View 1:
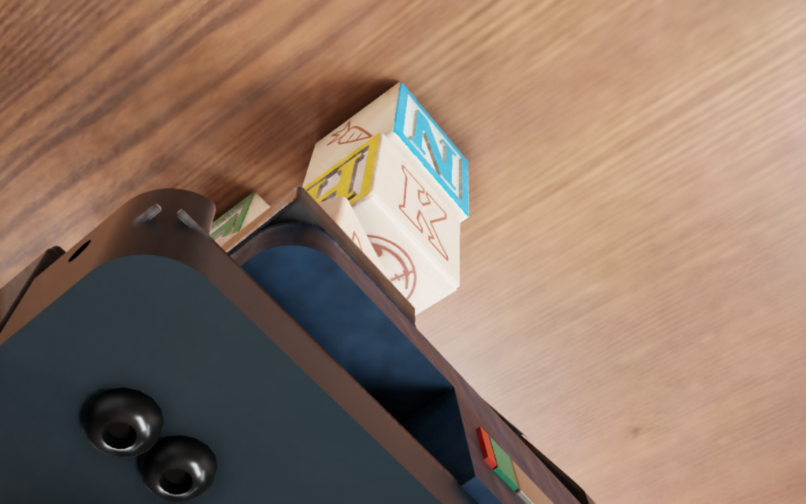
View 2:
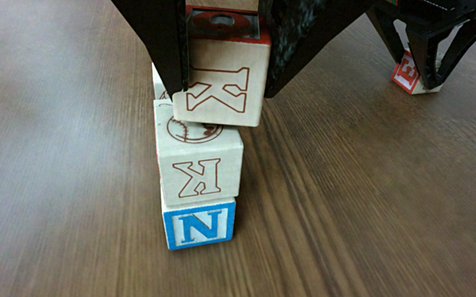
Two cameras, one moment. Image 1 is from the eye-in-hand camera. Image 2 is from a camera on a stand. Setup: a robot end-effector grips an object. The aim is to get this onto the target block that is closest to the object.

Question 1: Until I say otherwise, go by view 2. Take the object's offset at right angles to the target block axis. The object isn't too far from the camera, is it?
Yes, it is.
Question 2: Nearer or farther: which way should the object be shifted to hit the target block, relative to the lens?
Nearer
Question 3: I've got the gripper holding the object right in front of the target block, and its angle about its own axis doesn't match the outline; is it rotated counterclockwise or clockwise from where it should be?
It's rotated 15° clockwise from where it should be.
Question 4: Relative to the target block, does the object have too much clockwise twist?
Yes.
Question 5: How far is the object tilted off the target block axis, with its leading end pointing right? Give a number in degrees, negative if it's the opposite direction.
-1
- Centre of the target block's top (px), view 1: (363, 277)
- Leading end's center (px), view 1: (311, 273)
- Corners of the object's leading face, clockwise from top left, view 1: (214, 238), (345, 191), (405, 307), (282, 345)
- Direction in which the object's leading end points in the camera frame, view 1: [0.07, -0.54, 0.84]
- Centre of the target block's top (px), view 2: (195, 123)
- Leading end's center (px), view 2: (219, 101)
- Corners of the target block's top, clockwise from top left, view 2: (153, 104), (227, 99), (244, 145), (155, 155)
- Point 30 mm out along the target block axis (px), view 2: (193, 46)
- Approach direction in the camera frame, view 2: [-0.07, 0.74, 0.67]
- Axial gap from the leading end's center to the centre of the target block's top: 5.8 mm
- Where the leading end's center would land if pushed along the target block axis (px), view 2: (219, 113)
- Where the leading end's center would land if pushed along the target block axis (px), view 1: (315, 258)
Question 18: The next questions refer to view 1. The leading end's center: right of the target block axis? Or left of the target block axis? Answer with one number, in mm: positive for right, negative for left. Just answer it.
-10.9
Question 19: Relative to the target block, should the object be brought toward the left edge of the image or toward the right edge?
It should be brought toward the right edge.
